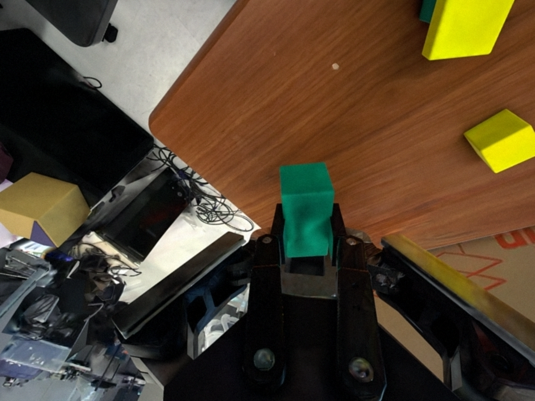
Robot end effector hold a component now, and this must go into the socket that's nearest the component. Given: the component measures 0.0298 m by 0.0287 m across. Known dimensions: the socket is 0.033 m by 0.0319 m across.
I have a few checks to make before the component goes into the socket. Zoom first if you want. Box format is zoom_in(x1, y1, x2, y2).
zoom_in(210, 150, 370, 310)
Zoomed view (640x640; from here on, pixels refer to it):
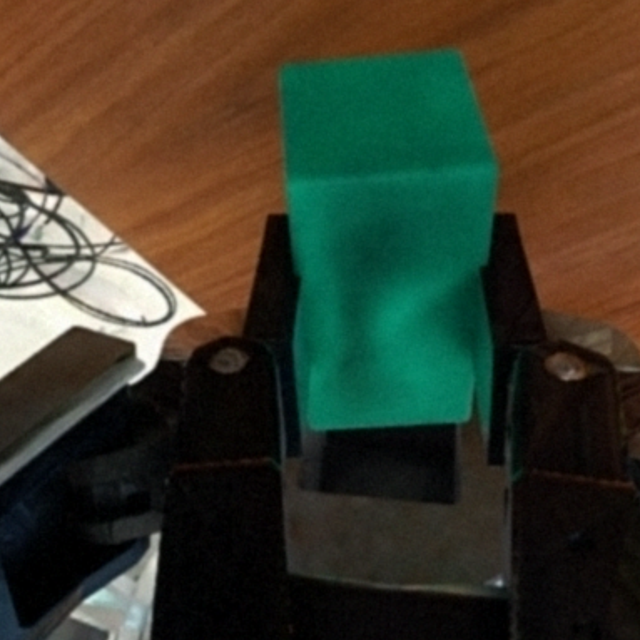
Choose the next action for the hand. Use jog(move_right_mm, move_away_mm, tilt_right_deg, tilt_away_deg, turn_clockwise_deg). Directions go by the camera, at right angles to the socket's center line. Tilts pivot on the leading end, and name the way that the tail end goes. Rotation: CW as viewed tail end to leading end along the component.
jog(-0.1, 0.2, -1, 0, 10)
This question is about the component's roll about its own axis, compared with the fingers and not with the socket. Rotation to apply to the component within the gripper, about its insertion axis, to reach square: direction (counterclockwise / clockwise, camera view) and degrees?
clockwise, 6°
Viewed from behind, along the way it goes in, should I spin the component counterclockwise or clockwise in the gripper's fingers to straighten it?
clockwise
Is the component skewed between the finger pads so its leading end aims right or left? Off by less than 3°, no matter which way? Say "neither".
neither
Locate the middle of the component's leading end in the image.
(380, 361)
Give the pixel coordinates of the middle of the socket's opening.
(381, 425)
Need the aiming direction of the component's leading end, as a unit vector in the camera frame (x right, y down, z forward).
[0.11, 0.73, 0.67]
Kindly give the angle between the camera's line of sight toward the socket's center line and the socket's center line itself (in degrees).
33°
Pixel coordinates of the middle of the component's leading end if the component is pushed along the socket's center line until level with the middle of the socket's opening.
(382, 426)
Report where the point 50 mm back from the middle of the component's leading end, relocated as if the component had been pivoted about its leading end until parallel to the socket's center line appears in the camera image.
(373, 163)
